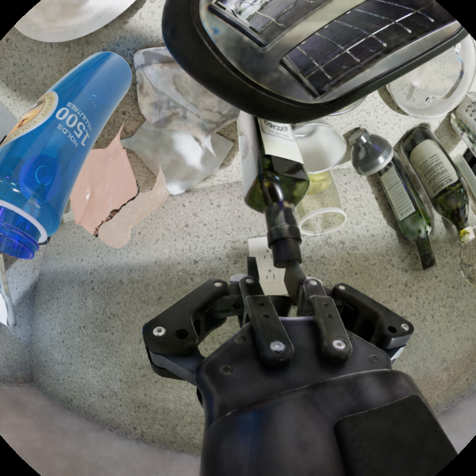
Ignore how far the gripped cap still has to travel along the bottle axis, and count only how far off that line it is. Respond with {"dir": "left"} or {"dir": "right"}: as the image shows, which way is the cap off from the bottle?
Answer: {"dir": "left"}
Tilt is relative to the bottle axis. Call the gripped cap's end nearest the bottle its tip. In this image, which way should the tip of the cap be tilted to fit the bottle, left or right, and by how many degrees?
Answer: Left, 7 degrees
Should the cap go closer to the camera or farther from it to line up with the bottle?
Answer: Farther
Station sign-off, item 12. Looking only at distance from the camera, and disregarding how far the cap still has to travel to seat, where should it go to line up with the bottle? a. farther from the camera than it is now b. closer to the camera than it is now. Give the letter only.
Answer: a
